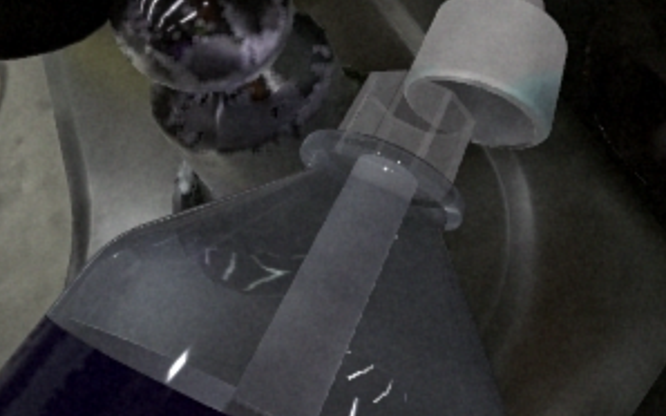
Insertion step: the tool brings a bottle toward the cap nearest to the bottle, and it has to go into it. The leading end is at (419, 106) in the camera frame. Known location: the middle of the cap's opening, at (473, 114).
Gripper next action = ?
Swing the bottle's rear end 3° to the right and 5° away from the viewer, pivoting on its leading end. Shift the bottle 8.3 mm to the right. Then push it straight in.
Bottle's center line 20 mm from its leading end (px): (356, 238)
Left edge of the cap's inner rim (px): (413, 91)
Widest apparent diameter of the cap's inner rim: 128 px
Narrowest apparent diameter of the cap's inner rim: 51 px
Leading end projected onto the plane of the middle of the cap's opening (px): (424, 94)
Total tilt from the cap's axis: 6°
